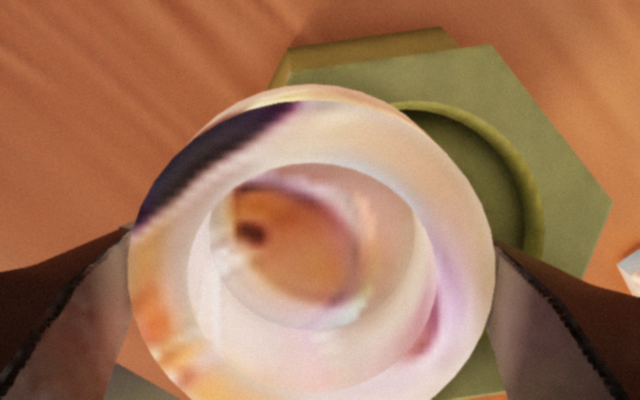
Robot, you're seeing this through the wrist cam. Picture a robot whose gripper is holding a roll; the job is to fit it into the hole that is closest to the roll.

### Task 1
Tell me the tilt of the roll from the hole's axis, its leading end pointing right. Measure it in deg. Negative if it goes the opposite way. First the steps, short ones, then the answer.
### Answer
Leading end at (312, 236)
10 mm back along its center line: (312, 259)
If it were straight, that would be at (312, 240)
The difference has a component of 0.0 px right
At about 6.75 px/mm, that's 0.0 / 6.75 = 0.0 mm
Its rear end leans asin(0.0 / 10) = 0° that way
So: 0

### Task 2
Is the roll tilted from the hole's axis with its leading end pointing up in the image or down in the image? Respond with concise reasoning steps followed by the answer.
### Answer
Leading end at (312, 236)
10 mm back along its center line: (312, 259)
If it were straight, that would be at (312, 240)
The difference has a component of 19.2 px down in the image
At about 6.75 px/mm, that's 19.2 / 6.75 = 2.8 mm
Its rear end leans asin(2.8 / 10) = 16° that way, so its leading end points up in the image
So: up

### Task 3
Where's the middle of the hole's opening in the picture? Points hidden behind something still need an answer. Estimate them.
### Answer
(416, 230)

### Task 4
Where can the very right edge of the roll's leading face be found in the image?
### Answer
(462, 236)

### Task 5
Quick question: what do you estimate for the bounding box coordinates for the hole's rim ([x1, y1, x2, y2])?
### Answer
[286, 101, 544, 359]

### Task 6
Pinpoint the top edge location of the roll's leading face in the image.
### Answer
(312, 84)

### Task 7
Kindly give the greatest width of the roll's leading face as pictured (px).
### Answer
301 px

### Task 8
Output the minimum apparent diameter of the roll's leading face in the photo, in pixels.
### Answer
283 px

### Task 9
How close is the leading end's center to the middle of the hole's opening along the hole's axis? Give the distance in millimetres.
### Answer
Unclear when looking along the axis: about 12 to 25 mm. A look from the side would help.

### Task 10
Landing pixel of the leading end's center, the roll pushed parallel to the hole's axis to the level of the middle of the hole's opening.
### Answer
(312, 231)
